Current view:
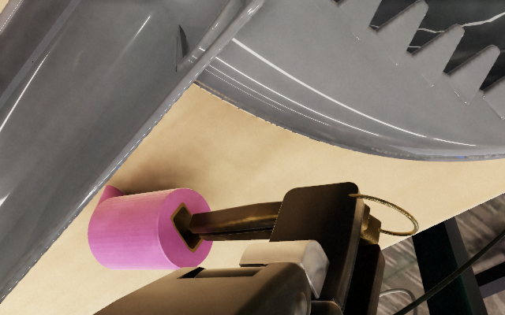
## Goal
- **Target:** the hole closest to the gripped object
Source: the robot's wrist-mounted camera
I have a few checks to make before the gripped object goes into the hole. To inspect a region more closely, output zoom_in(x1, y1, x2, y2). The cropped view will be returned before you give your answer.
zoom_in(150, 160, 300, 310)
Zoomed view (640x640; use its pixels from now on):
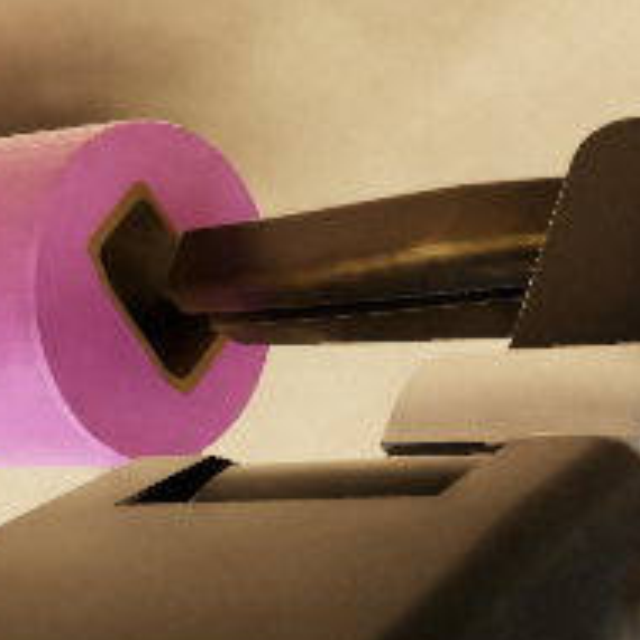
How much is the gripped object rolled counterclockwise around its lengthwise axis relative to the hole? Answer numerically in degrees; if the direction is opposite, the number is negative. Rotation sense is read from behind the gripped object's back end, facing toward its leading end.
+19.2
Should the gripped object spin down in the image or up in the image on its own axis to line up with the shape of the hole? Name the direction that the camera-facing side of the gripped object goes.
up
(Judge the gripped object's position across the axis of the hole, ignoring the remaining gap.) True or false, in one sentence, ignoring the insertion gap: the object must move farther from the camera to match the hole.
False, it must not move farther from the camera.
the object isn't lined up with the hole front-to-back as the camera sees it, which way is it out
back, away from the camera
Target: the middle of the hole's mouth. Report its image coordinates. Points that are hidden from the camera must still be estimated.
(161, 290)
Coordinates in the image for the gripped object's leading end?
(200, 286)
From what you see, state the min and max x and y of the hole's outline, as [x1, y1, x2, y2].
[99, 198, 223, 378]
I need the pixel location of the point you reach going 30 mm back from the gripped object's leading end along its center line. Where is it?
(493, 272)
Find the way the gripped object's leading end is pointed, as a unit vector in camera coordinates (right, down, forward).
[-0.79, 0.12, 0.60]
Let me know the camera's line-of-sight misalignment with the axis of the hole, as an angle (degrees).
45.9°
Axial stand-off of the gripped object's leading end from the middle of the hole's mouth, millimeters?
2.1 mm
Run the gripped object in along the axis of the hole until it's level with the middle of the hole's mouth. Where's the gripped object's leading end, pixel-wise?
(181, 287)
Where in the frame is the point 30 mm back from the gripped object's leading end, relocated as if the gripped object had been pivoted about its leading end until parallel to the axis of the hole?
(495, 265)
